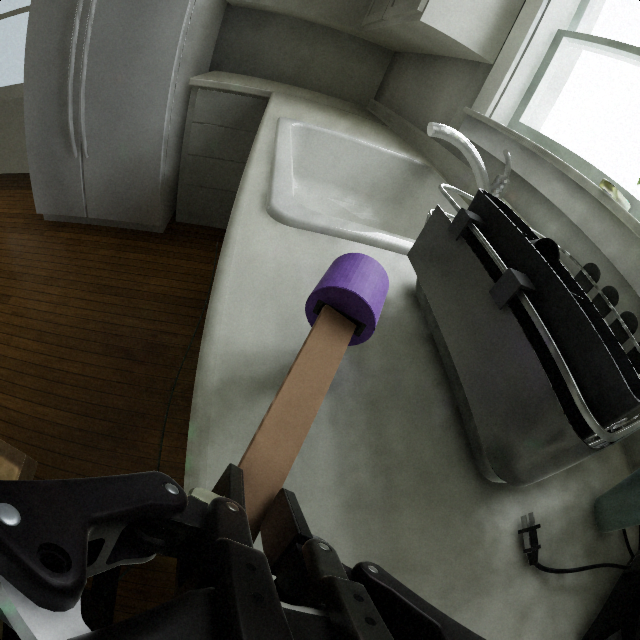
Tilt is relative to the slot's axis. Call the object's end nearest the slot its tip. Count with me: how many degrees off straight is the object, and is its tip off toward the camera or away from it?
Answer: 13 degrees, toward the camera.
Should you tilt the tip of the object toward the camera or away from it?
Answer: away
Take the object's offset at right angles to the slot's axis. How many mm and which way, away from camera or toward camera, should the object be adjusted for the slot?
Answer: 2.8 mm away from the camera.
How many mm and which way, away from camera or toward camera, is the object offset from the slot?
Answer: 2.8 mm toward the camera.
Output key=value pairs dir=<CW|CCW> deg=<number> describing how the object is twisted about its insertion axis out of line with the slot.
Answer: dir=CW deg=14
